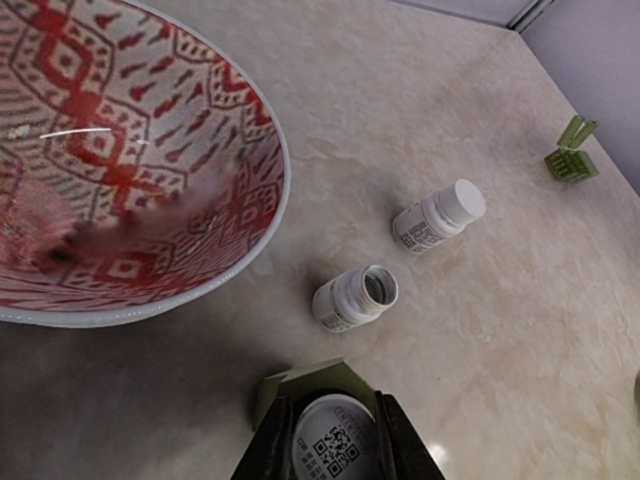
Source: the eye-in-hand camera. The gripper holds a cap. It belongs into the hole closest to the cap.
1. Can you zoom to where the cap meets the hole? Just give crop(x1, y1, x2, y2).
crop(230, 310, 400, 480)
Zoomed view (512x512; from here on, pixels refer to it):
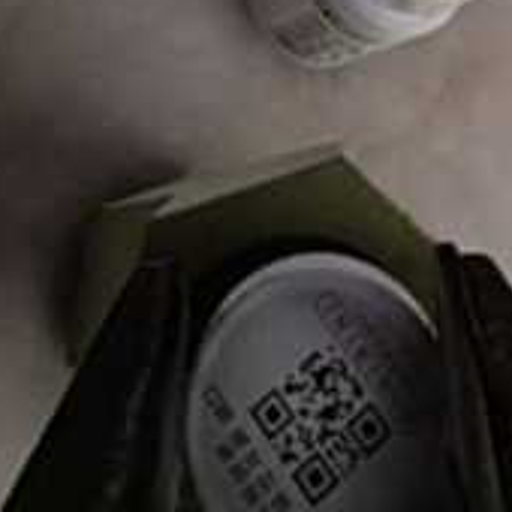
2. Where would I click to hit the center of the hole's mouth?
[299, 383]
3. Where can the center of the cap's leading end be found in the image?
[321, 396]
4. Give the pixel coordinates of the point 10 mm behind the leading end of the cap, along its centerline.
[320, 418]
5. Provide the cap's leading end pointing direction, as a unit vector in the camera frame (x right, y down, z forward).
[0.06, 0.37, 0.93]
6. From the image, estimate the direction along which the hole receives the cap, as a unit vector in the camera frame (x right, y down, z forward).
[0.03, 0.28, 0.96]
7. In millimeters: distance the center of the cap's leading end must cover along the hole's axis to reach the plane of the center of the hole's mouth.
Hard to tell from nearly end-on: probably 0 to 9 mm. A look from the side would help.
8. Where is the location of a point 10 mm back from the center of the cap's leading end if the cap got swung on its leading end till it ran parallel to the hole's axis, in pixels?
[323, 430]
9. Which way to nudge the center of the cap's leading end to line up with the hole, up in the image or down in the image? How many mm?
0 mm
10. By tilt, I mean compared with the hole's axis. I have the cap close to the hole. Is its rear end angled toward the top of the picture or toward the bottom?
Top
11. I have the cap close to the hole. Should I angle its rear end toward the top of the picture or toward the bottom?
Bottom
